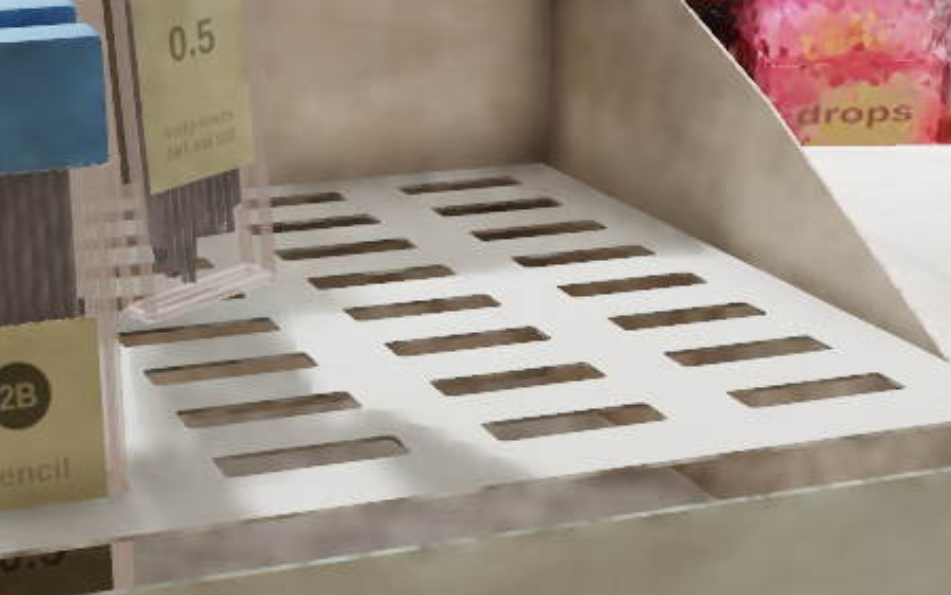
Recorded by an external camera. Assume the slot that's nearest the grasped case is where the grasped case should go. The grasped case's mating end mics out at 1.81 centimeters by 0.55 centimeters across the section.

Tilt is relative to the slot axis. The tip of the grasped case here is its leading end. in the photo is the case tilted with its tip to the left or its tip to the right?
right
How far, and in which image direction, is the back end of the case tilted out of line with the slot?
3° to the left
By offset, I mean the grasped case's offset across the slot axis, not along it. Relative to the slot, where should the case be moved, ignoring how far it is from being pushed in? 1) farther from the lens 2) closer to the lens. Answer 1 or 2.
2
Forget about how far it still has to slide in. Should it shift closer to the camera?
Yes
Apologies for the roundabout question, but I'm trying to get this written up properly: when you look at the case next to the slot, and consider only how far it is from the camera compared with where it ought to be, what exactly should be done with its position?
Move it closer to the camera
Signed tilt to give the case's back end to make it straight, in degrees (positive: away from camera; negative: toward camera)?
+6°
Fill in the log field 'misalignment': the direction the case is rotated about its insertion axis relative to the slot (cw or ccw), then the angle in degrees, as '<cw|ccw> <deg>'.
ccw 23
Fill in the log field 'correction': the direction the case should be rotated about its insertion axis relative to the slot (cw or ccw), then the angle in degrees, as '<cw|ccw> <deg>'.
cw 23
